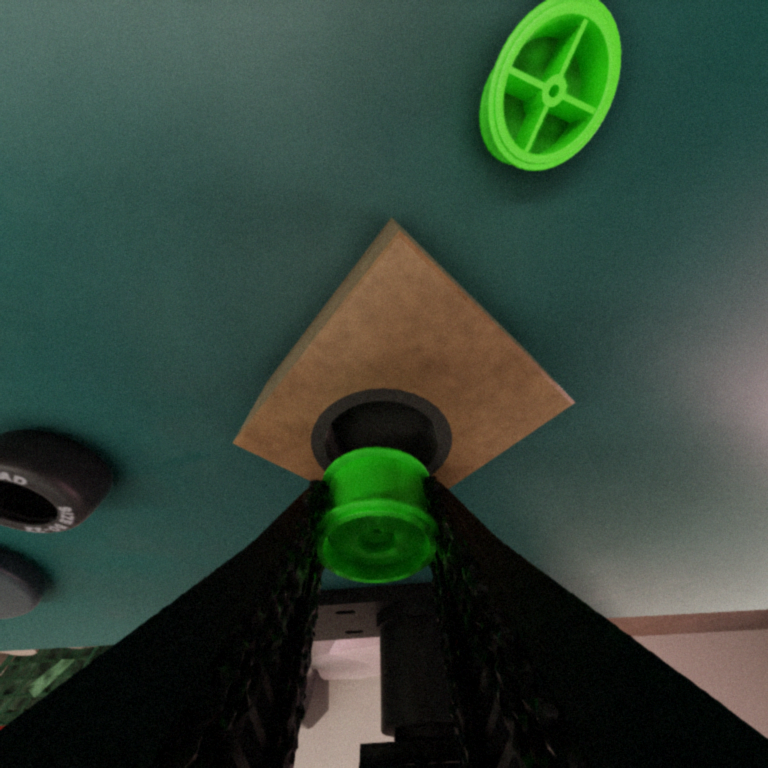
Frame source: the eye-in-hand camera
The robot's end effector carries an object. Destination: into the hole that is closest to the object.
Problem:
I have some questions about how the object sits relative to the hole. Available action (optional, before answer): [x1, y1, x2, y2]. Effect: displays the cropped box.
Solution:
[230, 390, 490, 650]
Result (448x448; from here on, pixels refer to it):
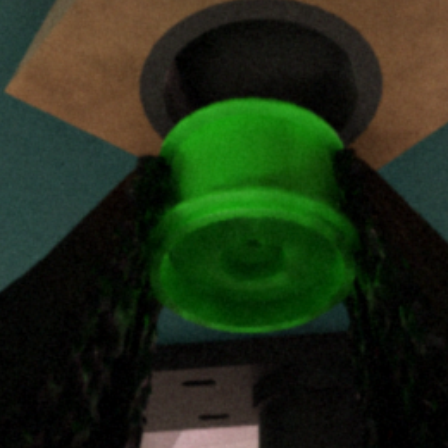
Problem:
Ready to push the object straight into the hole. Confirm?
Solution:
Not yet. Tilt the object's tail end 4° away from the viewer, pivoting on its leading end. Move the object 2 mm to the right and 11 mm toward the viewer. Then push it straight in.
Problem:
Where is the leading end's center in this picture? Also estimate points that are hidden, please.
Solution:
(252, 162)
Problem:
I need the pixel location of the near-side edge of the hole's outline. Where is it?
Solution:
(261, 18)
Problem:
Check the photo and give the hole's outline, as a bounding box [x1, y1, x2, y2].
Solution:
[163, 18, 359, 161]
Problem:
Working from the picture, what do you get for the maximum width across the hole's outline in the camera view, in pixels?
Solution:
196 px
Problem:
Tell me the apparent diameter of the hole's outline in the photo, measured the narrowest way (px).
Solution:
142 px
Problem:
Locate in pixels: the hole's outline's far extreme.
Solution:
(262, 161)
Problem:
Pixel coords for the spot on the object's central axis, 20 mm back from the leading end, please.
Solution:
(252, 265)
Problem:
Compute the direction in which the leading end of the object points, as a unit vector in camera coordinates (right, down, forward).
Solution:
[-0.03, -0.49, 0.87]
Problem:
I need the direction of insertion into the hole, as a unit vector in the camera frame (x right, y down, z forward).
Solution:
[-0.02, -0.55, 0.84]
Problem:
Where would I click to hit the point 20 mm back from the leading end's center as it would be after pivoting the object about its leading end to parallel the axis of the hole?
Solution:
(252, 270)
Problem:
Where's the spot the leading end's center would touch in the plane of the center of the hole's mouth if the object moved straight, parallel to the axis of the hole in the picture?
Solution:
(252, 136)
